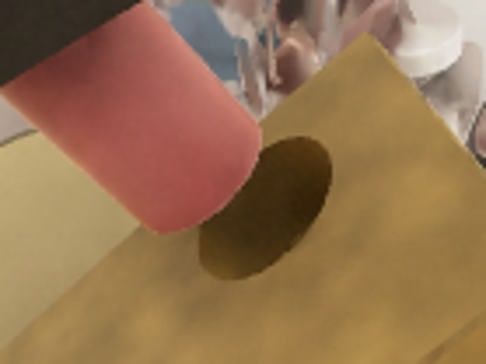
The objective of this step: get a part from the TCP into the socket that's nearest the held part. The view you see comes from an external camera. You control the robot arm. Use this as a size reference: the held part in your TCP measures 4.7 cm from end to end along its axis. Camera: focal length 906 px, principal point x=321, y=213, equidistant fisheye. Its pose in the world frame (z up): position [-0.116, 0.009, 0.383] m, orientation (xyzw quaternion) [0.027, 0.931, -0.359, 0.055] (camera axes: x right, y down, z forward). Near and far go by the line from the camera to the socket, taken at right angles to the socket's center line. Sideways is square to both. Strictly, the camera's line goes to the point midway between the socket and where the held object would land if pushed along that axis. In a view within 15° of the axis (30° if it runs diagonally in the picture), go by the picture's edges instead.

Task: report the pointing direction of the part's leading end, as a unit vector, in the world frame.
[-0.41, 0.02, -0.91]
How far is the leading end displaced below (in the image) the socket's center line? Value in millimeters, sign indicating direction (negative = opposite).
+1.7
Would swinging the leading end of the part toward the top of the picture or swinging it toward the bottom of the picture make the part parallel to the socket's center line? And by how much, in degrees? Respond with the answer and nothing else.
4.5 degrees up
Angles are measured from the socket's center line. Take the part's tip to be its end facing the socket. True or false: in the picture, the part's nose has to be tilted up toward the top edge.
True
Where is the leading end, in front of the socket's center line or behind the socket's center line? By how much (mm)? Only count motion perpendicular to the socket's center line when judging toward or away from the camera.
0.0 mm
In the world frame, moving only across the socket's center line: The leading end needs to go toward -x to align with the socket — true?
yes
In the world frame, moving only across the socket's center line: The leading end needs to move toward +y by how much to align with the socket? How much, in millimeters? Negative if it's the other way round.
-0.9
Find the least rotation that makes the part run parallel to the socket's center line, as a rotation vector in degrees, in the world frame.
[-1, 5, 1]
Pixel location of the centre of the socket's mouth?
x=262, y=206
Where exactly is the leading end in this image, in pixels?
x=206, y=179
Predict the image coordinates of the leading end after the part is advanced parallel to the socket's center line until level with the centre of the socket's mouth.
x=251, y=218
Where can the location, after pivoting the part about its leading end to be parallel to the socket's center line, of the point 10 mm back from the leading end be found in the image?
x=136, y=119
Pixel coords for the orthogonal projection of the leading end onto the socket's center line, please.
x=217, y=166
